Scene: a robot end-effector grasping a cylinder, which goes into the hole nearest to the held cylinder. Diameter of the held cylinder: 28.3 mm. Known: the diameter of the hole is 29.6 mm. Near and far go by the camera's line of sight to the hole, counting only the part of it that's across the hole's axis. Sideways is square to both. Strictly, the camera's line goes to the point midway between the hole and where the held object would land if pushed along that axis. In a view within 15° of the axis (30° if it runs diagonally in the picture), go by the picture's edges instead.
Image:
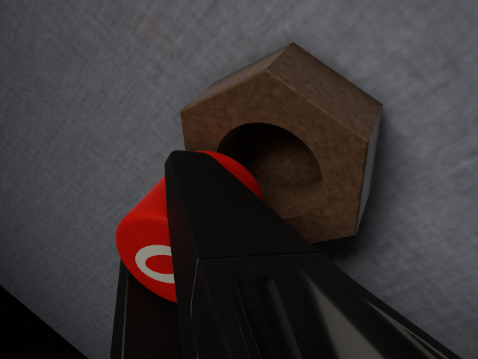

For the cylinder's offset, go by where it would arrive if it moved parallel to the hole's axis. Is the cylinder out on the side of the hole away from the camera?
Yes

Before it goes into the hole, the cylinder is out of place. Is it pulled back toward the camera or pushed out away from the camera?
Pushed out

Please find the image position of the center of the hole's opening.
[266, 173]

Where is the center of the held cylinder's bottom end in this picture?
[218, 193]

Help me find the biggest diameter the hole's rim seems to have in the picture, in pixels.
113 px

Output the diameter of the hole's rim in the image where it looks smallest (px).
88 px

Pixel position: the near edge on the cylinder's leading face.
[240, 160]

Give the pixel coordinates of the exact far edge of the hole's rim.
[242, 205]

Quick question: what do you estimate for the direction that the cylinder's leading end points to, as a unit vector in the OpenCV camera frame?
[0.39, -0.54, 0.75]

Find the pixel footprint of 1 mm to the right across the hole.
3.8

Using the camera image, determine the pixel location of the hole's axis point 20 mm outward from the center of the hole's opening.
[236, 219]

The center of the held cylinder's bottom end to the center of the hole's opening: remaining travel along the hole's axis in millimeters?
2.5 mm

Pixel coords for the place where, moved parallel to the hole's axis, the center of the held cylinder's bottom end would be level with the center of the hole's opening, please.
[222, 188]
